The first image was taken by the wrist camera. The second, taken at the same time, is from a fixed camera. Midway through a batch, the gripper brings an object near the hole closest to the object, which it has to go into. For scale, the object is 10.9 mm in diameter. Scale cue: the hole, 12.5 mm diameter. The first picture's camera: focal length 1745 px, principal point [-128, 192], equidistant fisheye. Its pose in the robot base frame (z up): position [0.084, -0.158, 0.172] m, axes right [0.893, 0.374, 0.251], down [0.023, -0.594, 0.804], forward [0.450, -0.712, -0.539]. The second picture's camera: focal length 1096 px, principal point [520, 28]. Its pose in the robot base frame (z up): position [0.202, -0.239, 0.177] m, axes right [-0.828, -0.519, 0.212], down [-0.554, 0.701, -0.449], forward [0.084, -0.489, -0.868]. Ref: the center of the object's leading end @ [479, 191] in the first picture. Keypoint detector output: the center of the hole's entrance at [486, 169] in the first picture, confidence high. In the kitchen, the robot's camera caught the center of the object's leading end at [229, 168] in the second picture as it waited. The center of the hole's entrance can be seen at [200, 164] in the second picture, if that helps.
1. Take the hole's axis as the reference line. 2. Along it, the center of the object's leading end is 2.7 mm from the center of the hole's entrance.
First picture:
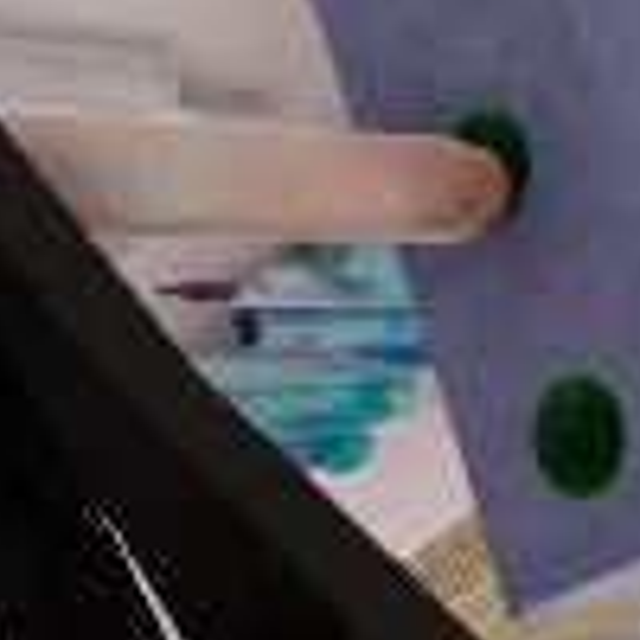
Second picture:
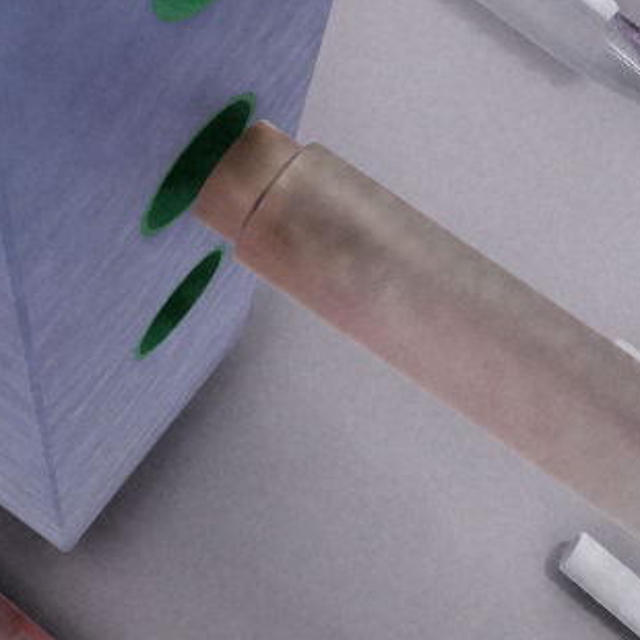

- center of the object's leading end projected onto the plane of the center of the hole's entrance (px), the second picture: [201, 148]
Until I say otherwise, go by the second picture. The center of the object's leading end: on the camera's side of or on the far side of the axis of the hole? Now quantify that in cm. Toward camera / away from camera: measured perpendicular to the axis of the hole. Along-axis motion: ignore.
0.27 cm to the camera's side
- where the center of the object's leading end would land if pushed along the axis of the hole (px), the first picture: [496, 192]
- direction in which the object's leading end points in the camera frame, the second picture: [-0.83, -0.55, 0.06]
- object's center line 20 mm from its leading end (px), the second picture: [440, 312]
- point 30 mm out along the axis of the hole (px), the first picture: [278, 159]
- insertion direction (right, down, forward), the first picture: [0.89, 0.02, 0.45]
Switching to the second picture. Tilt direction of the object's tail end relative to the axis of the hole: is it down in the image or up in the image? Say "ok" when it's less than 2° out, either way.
ok
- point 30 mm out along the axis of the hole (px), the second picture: [507, 379]
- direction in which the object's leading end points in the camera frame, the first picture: [0.90, 0.03, 0.43]
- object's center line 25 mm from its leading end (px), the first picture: [300, 184]
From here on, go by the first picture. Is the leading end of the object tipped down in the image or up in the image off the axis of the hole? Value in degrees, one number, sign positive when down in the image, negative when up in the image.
0
